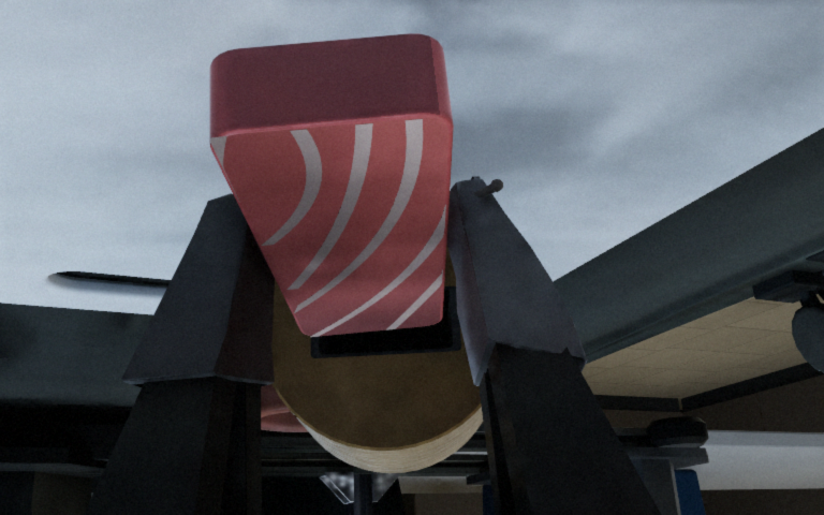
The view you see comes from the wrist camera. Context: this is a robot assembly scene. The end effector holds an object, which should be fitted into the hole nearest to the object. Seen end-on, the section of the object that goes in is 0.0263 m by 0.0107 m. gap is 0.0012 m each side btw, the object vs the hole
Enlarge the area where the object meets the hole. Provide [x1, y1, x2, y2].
[80, 10, 530, 460]
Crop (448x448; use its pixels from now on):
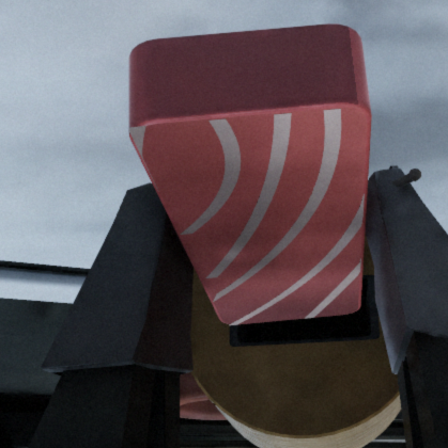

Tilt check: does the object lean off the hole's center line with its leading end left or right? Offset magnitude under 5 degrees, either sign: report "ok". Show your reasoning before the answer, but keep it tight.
Leading end at [289, 294]
50 mm back along its center line: [266, 176]
If it were straight, that would be at [265, 182]
The difference has a component of 2.1 px right
At about 7.45 px/mm, that's 2.1 / 7.45 = 0.3 mm
Its back end leans asin(0.3 / 50) = 0° that way
=> ok

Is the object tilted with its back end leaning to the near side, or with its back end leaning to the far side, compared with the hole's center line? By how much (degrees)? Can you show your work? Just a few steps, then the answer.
If it were straight, the object would be seen about 18° from end-on
It's seen about 19° from end-on
Its back end leans 19 - 18 = 1° to the far side, so its leading end points to the near side
=> 1 degree to the far side

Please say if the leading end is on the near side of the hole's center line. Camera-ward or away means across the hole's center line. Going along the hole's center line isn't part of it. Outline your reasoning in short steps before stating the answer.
Leading end at [289, 294], hole at [303, 310]
Gap along the axis ≈ 21.6 mm
Pushed straight in, it lands at [296, 324]
Its miss has a component of 12.4 px to the near side
Scale that way ≈ 4.43 px/mm
Offset = 12.4 / 4.43 = 2.8 mm
=> yes

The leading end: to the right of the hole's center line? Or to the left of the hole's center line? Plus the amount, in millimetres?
2.1 mm left

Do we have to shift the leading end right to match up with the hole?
yes

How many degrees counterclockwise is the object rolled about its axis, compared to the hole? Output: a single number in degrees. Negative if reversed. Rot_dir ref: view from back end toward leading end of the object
+3

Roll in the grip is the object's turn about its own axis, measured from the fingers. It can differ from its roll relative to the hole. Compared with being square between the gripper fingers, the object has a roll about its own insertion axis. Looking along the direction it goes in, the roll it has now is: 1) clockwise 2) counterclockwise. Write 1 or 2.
2
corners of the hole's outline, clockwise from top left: [237, 285], [367, 278], [371, 336], [237, 342]
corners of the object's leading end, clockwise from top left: [223, 274], [351, 262], [356, 314], [226, 327]
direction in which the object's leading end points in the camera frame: [0.02, 0.37, 0.93]
